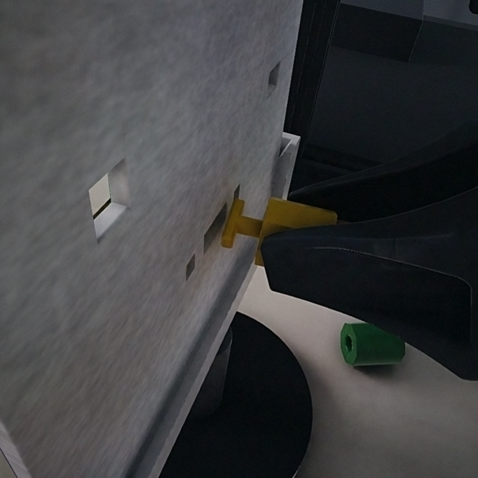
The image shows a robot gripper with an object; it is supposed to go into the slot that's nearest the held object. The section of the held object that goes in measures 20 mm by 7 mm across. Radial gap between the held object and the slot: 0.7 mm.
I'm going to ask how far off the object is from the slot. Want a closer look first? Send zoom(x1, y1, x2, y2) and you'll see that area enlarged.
zoom(190, 200, 300, 310)
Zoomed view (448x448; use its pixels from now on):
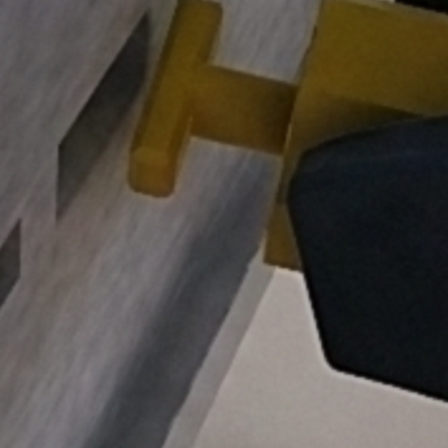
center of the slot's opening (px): [105, 112]
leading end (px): [153, 88]
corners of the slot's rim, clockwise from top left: [149, 10], [144, 83], [58, 221], [61, 146]
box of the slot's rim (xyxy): [58, 10, 149, 221]
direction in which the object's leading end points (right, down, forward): [-0.97, -0.23, 0.08]
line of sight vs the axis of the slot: 75°
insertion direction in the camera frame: [-0.94, -0.27, 0.20]
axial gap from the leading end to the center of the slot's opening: 3 mm
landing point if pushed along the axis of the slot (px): [124, 80]
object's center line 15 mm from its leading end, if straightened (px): [306, 132]
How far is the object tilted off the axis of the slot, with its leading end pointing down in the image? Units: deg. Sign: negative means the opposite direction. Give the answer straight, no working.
2
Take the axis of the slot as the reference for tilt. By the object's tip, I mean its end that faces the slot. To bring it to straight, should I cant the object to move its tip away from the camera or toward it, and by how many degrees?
Tip away from the camera, 7°
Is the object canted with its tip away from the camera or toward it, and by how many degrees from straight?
Tip toward the camera, 7°
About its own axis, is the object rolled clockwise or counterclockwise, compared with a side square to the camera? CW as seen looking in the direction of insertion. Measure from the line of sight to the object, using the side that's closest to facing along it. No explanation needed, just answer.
clockwise
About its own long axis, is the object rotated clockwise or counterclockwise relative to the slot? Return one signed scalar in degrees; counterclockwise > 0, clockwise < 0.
14
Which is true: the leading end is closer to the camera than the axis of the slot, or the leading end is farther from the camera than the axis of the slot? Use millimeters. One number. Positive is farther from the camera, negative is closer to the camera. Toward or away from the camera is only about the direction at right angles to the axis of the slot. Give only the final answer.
4
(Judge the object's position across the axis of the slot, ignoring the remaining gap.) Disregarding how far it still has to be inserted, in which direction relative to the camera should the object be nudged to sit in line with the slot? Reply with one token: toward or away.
toward
